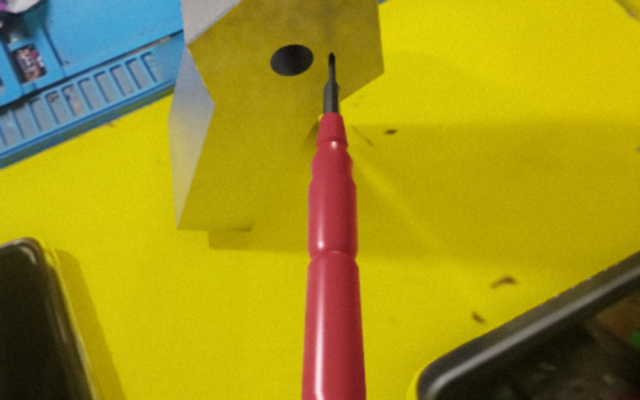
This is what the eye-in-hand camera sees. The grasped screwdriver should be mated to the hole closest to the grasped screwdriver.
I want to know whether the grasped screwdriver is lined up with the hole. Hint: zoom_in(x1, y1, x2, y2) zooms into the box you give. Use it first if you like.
zoom_in(220, 0, 400, 180)
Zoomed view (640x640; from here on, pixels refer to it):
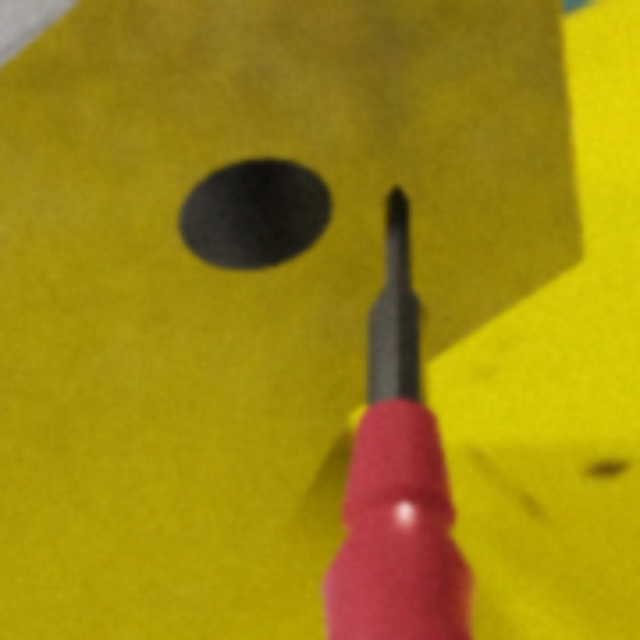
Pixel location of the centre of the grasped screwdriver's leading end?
[396, 184]
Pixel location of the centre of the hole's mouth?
[255, 216]
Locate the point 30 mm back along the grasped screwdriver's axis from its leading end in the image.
[399, 559]
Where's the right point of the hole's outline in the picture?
[332, 196]
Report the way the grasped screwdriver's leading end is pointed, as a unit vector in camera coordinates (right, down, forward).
[0.00, -0.86, 0.51]
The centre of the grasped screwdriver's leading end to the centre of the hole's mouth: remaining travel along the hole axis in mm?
2.0 mm
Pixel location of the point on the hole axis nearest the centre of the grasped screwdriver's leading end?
[260, 237]
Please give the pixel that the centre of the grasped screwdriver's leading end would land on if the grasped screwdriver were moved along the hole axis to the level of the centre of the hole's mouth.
[390, 162]
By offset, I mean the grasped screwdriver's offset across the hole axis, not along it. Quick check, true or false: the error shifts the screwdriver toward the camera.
True
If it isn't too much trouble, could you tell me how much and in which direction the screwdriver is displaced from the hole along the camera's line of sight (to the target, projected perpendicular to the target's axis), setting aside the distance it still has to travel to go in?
1.8 mm toward the camera
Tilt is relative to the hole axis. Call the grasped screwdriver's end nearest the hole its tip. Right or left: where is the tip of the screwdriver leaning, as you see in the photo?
right
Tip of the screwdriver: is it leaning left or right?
Right.
